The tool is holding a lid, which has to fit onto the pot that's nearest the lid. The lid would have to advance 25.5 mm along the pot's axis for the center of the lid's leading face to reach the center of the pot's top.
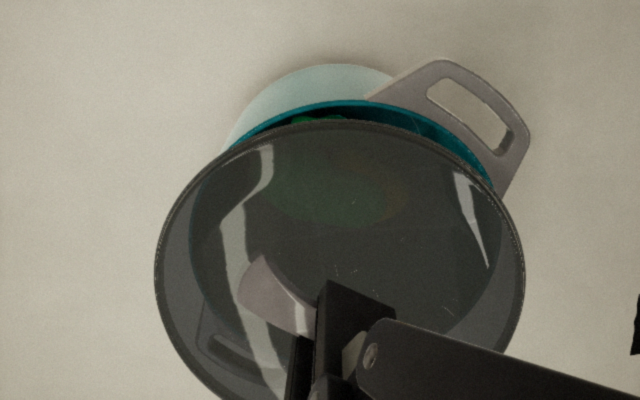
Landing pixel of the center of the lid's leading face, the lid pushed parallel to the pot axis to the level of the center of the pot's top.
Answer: [333, 251]
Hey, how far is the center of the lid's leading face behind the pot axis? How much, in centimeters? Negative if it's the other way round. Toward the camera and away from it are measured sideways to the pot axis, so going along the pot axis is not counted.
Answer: -0.18
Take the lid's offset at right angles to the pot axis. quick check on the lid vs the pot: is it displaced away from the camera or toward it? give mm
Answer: toward the camera, 1.8 mm
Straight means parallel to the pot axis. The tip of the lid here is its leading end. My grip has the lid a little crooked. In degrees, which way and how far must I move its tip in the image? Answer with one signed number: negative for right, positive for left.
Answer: 3°
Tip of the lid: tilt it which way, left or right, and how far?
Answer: 3° to the left
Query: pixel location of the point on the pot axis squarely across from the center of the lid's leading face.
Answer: [351, 299]
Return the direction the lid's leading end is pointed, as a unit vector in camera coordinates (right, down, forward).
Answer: [0.04, -0.40, 0.92]
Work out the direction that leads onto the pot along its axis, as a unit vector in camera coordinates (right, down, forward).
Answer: [-0.02, -0.44, 0.90]
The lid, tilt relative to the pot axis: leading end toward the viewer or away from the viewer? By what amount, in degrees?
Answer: away, 3°
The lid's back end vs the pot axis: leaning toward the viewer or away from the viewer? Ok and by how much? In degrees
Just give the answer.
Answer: toward, 3°
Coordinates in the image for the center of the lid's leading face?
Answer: [336, 296]
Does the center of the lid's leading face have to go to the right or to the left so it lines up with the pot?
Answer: right
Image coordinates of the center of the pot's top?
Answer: [345, 254]
